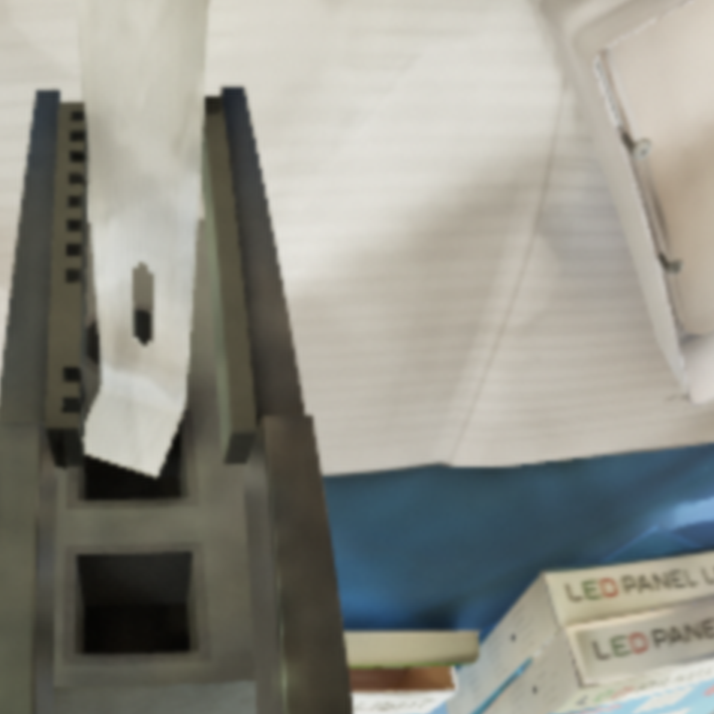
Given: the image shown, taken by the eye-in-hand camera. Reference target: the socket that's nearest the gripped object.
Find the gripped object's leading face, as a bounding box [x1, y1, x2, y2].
[73, 384, 184, 476]
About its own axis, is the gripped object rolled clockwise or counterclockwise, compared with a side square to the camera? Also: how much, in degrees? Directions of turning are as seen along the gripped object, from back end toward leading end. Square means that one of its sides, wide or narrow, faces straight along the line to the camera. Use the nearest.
clockwise, 22°
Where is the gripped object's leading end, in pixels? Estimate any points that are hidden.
(129, 429)
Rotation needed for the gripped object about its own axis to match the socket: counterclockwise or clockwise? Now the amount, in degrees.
counterclockwise, 22°
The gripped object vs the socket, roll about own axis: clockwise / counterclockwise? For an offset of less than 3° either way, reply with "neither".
clockwise
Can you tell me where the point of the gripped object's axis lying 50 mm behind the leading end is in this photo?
(125, 280)
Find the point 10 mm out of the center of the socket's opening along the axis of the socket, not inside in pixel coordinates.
(131, 429)
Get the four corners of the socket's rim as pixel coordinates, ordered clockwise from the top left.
(79, 418), (182, 415), (188, 497), (77, 500)
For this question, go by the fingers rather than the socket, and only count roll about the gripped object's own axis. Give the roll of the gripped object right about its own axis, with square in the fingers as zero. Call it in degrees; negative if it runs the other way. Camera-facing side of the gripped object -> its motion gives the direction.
-21
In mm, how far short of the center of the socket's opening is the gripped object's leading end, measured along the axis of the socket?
6.6 mm
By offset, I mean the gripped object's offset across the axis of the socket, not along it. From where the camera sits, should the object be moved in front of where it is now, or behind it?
in front
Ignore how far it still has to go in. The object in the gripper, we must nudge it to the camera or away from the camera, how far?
To the camera, 2.7 mm.
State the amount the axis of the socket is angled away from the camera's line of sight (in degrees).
36°
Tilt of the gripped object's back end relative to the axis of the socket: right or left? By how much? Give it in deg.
0°
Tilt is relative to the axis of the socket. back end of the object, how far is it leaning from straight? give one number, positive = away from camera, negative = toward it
-8°
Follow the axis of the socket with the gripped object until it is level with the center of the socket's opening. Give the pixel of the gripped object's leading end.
(130, 447)
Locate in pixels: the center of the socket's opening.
(131, 457)
